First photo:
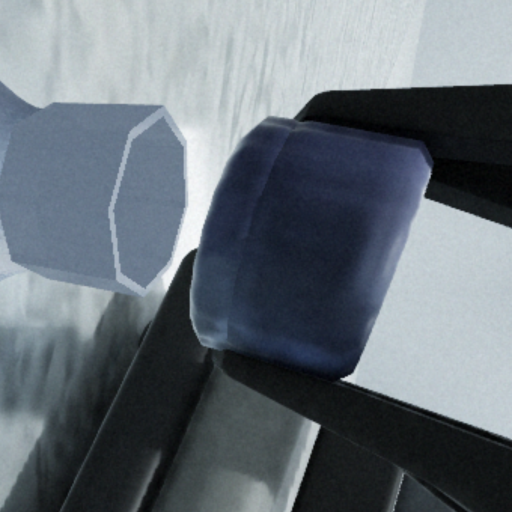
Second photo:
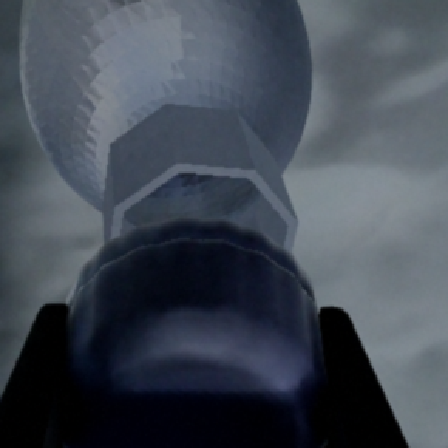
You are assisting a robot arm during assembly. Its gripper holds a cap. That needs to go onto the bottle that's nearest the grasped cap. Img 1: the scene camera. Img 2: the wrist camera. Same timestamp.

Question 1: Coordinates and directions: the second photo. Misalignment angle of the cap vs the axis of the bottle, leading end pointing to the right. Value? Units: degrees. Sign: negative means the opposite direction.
+5
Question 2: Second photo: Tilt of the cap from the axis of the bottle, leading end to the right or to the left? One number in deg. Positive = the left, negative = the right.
-5
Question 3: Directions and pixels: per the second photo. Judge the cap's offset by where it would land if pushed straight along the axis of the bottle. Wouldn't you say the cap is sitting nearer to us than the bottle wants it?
No
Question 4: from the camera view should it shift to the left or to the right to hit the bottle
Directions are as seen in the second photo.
to the right
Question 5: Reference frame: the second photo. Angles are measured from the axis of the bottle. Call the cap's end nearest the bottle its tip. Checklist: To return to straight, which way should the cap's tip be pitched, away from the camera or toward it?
The tip should be pitched 5° away from the camera.
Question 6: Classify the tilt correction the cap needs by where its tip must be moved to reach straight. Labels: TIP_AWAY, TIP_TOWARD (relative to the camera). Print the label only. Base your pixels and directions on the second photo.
TIP_AWAY
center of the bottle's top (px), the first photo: x=153, y=207
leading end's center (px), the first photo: x=227, y=236
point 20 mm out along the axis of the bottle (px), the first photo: x=276, y=221
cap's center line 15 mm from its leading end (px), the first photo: x=325, y=259
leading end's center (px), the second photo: x=191, y=308
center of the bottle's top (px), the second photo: x=201, y=248
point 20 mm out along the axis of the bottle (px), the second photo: x=217, y=327
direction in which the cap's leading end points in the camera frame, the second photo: [-0.02, -0.58, 0.81]
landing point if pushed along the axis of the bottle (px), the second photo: x=183, y=260
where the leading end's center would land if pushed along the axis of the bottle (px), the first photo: x=154, y=226
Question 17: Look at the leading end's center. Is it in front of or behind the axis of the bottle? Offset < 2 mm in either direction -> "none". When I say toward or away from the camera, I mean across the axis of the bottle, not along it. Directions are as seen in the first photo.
none
